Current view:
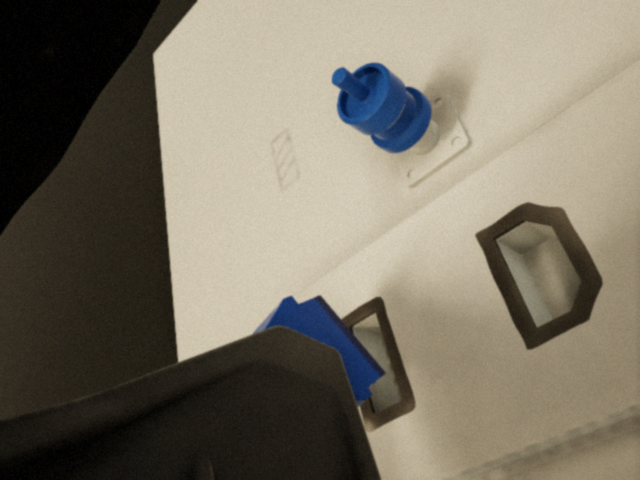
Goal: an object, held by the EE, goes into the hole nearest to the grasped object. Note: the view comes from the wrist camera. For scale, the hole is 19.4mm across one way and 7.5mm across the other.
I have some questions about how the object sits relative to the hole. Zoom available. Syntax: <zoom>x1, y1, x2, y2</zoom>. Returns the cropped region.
<zoom>280, 230, 480, 430</zoom>
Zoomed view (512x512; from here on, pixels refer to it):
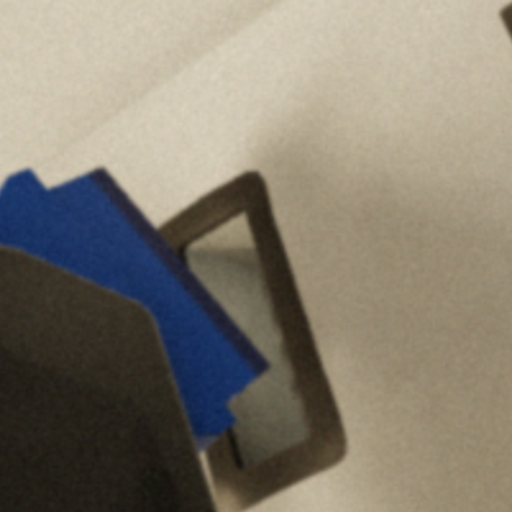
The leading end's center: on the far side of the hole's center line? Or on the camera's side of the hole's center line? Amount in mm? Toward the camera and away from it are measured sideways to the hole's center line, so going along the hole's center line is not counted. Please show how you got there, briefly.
Leading end at [157, 291], hole at [240, 335]
Gap along the axis ≈ 12.7 mm
Pushed straight in, it lands at [264, 317]
Its miss has a component of 20.2 px towards the camera
Scale that way ≈ 10.21 px/mm
Offset = 20.2 / 10.21 = 2.0 mm
=> 2.0 mm to the camera's side
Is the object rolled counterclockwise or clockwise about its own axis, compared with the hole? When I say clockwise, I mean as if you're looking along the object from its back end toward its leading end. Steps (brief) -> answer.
Across its leading end, its midline runs from [77, 193] to [242, 393]
Matched to the hole, that would run from [93, 180] to [224, 405]
So it's rolled about 11° counterclockwise
=> counterclockwise
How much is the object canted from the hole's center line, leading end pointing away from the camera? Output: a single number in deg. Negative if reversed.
16
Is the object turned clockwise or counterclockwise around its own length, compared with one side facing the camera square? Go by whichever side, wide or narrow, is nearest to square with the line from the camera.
counterclockwise
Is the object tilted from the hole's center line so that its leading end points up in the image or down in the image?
up
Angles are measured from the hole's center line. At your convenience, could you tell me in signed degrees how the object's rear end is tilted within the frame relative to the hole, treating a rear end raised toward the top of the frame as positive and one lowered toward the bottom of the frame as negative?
-23°
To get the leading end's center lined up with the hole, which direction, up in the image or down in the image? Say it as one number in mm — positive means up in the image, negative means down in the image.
-1.7
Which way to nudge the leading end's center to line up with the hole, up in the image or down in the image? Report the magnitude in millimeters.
1.7 mm down
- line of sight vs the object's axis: 34°
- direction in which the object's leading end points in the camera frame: [0.51, -0.13, 0.85]
